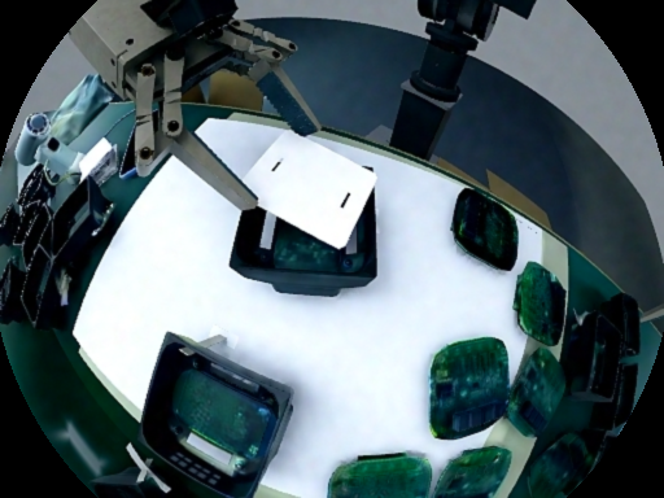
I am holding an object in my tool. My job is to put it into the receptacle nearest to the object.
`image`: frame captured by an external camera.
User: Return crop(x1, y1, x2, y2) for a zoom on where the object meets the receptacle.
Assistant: crop(170, 90, 430, 350)
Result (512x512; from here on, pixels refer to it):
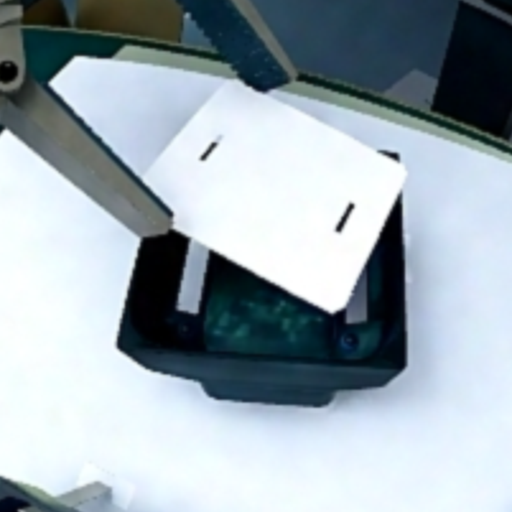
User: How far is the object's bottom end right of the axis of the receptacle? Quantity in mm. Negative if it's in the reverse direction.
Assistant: 4
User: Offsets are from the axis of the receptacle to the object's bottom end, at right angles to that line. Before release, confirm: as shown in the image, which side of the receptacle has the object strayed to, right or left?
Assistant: Right
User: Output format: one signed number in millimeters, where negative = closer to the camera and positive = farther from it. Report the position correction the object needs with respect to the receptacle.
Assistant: -15
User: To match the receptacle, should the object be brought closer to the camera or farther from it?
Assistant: Closer
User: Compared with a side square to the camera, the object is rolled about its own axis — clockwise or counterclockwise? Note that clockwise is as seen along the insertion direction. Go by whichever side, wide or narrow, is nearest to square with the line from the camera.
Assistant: Clockwise
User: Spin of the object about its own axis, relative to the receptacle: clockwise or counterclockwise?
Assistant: Clockwise
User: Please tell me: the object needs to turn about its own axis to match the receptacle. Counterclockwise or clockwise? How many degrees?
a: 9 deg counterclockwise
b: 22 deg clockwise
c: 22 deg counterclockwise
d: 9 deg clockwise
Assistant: c
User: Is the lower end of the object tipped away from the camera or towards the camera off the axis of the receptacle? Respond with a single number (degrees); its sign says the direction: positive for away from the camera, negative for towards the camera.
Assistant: 7
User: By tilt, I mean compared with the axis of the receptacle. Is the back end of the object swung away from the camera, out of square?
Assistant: No
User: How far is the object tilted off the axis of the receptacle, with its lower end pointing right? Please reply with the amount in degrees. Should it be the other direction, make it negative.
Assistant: -11
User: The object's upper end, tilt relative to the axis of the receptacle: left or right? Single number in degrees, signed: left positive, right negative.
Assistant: -11
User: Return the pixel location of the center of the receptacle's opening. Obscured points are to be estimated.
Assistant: [269, 236]
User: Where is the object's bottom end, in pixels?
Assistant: [276, 182]
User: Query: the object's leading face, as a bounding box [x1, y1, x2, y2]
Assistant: [140, 86, 393, 308]
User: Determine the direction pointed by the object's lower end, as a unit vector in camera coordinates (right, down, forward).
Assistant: [-0.23, 0.30, 0.93]
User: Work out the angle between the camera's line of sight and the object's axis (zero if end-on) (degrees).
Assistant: 35
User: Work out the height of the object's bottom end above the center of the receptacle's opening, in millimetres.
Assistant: 10
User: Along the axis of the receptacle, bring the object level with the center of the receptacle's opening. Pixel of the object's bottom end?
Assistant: [278, 199]
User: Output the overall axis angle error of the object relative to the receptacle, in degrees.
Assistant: 13
